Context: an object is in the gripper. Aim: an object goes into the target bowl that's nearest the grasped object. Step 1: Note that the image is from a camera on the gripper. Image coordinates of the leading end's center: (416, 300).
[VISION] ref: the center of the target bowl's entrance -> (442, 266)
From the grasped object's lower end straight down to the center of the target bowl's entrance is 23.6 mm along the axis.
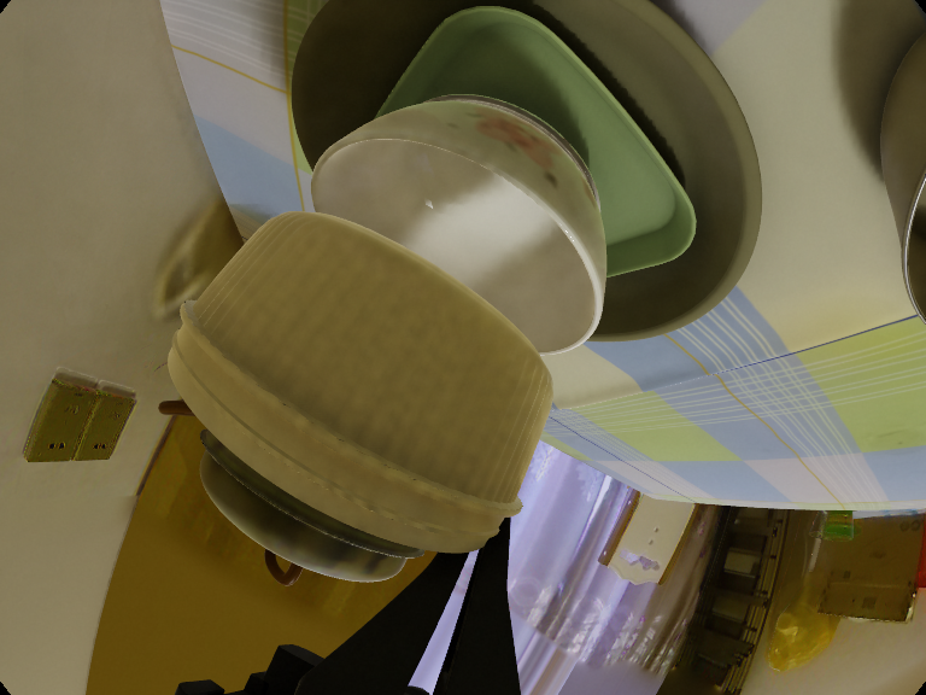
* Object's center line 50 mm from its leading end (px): (336, 434)
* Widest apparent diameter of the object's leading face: 299 px
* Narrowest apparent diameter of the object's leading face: 63 px
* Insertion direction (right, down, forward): [0.43, -0.84, 0.33]
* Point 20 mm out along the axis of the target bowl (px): (417, 308)
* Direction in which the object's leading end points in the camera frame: [0.50, -0.85, 0.15]
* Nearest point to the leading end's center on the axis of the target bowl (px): (413, 316)
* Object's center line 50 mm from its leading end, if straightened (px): (339, 439)
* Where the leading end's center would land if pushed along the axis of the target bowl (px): (448, 246)
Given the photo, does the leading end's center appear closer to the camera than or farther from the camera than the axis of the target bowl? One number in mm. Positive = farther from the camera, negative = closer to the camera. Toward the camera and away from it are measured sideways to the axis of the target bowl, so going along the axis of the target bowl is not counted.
-15
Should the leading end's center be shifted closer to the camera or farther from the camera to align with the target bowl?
Farther
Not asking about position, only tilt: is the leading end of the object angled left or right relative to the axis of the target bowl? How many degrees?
Right, 2.0°
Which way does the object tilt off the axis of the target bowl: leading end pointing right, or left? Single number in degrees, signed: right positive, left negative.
2.0
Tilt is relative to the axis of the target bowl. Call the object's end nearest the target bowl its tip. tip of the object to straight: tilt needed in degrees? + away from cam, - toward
+11.1°
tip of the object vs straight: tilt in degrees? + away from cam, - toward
-11.1°
